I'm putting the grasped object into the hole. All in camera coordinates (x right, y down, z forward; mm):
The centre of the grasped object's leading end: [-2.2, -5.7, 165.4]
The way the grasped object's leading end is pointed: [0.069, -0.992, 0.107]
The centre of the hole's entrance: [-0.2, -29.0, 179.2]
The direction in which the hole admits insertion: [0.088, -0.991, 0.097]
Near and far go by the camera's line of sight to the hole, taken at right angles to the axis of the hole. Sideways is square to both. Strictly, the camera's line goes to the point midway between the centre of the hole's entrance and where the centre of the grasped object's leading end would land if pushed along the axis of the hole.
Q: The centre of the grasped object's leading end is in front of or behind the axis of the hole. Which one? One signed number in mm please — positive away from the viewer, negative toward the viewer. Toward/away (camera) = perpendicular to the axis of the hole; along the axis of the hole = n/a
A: -11.4
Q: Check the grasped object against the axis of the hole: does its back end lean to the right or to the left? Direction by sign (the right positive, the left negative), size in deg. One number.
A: +1
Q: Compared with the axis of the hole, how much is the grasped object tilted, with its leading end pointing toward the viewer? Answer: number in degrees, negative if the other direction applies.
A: -1
